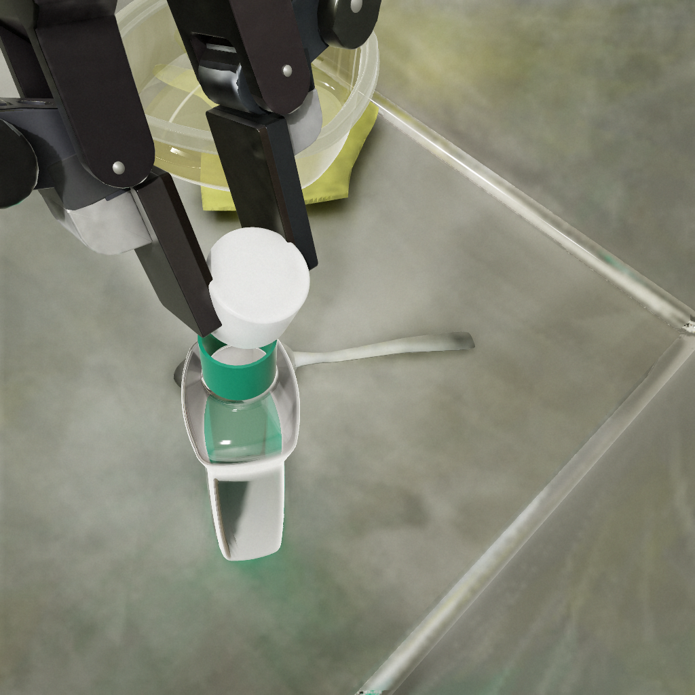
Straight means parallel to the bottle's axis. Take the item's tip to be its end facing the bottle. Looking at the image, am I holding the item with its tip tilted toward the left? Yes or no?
Yes
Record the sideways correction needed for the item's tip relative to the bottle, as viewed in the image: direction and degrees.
Right, 10°
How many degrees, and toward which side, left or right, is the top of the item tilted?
10 degrees, right
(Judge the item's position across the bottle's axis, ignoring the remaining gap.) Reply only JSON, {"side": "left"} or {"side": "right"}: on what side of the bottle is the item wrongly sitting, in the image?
{"side": "right"}
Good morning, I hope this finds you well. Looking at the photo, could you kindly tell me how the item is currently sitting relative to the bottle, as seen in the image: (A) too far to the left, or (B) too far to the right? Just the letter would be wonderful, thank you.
B
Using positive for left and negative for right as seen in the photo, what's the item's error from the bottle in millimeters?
-2.2 mm
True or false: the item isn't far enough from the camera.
False
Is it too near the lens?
No
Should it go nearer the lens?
Yes
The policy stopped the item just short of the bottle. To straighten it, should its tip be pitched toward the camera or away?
Its tip should be pitched toward the camera.
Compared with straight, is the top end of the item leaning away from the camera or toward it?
Toward
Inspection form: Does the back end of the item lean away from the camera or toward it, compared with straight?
The back end leans 18° toward the camera.
